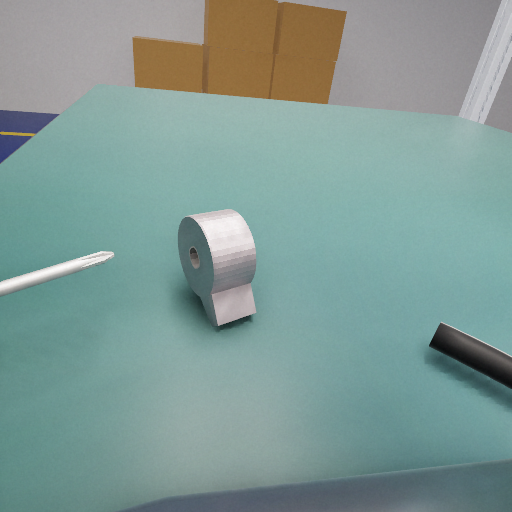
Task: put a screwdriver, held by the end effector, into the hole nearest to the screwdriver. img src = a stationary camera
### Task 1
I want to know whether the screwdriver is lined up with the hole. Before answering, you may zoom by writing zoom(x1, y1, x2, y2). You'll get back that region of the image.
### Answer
zoom(0, 110, 250, 360)
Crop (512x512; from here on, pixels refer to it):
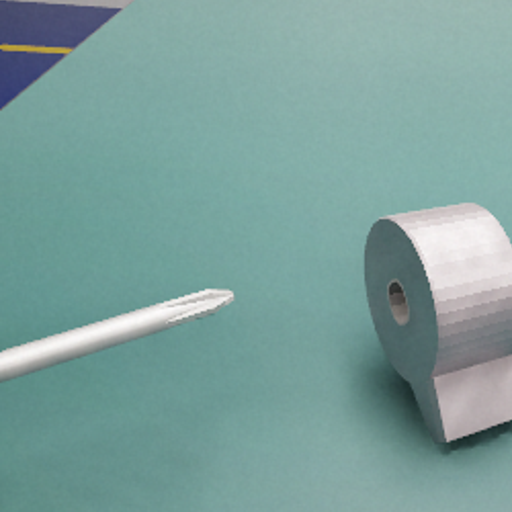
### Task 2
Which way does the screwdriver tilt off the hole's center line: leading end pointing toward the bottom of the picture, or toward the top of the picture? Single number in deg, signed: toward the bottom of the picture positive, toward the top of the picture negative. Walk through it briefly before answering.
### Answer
Leading end at [232, 295]
20 mm back along its center line: [99, 336]
If it were straight, that would be at [94, 322]
The difference has a component of 15.1 px toward the bottom of the picture
At about 6.73 px/mm, that's 15.1 / 6.73 = 2.2 mm
Its tail end leans asin(2.2 / 20) = 6° that way, so its leading end points toward the top of the picture
Final answer: -6
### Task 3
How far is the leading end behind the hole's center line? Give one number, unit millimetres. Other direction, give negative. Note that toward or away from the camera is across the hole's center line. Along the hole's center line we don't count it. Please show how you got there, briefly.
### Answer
Leading end at [232, 295], hole at [398, 302]
Gap along the axis ≈ 30.4 mm
Pushed straight in, it lands at [402, 261]
Its miss has a component of 13.0 px toward the viewer
Scale that way ≈ 2.05 px/mm
Offset = 13.0 / 2.05 = 6.3 mm
Final answer: -6.3
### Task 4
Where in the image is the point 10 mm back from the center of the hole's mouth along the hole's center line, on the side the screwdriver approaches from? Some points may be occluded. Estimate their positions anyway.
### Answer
[348, 313]
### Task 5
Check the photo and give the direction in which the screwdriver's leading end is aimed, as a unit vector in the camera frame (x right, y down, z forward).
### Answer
[0.77, -0.31, 0.56]
